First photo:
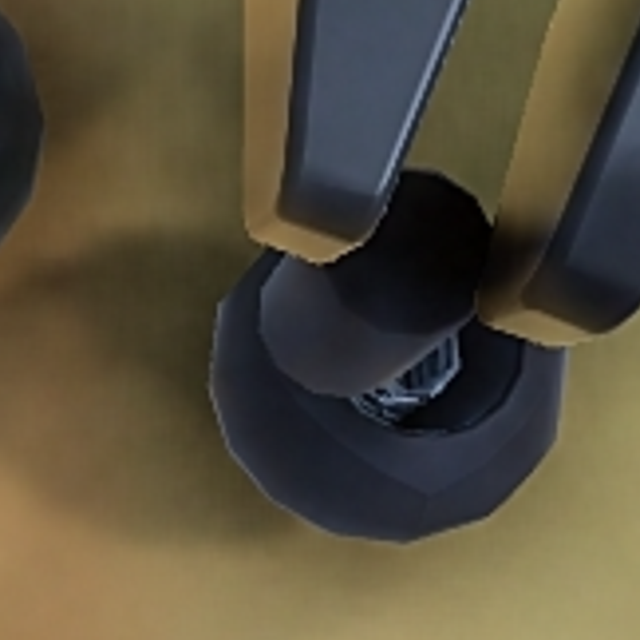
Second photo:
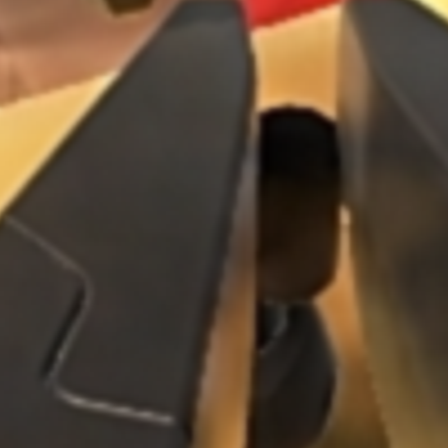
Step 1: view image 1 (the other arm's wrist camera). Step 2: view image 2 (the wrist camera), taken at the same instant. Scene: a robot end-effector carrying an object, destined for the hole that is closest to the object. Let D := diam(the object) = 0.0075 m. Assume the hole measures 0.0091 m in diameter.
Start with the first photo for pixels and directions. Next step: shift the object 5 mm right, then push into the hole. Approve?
Yes. It's already straight, so go ahead.

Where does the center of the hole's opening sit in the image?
[423, 338]

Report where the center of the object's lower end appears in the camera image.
[336, 321]

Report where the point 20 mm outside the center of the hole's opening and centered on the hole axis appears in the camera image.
[560, 235]

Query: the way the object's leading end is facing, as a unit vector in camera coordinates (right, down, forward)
[0.00, 0.22, 0.98]

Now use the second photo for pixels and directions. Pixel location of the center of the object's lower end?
[284, 267]

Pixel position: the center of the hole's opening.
[219, 309]

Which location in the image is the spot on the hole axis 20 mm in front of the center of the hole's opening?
[221, 96]

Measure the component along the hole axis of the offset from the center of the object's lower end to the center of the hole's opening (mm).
3 mm

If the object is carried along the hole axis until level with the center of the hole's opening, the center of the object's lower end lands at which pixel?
[283, 292]

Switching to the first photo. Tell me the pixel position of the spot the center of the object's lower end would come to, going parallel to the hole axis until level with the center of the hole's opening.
[323, 332]

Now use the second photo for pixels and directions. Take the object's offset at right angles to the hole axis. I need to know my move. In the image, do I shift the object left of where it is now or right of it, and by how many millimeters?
Left of it, 5 mm

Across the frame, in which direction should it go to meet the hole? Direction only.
left
